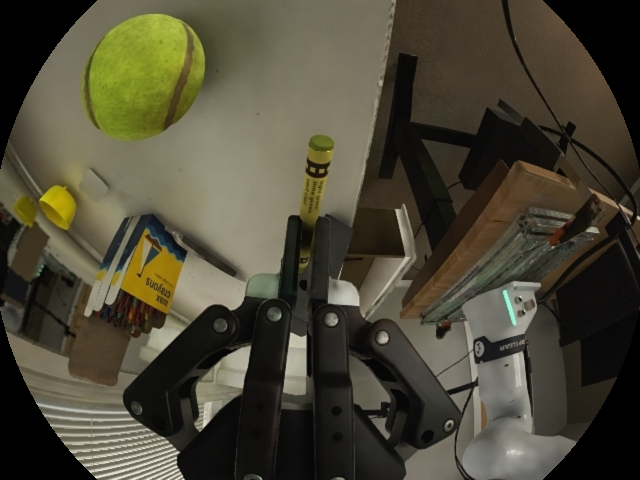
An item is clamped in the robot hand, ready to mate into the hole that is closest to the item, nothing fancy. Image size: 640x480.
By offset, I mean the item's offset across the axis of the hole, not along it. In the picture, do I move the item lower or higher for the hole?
Move it lower in the picture.

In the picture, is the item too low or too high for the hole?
It's too high in the picture.

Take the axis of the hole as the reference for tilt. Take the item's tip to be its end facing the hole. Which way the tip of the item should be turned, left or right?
It should be turned to the left.

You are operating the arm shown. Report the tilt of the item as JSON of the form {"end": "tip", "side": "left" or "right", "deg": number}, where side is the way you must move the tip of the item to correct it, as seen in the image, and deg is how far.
{"end": "tip", "side": "left", "deg": 16}

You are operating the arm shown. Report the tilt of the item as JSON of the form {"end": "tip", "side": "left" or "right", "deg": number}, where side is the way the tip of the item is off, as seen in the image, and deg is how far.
{"end": "tip", "side": "right", "deg": 16}

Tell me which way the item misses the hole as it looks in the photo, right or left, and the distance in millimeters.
Left, 7 millimeters
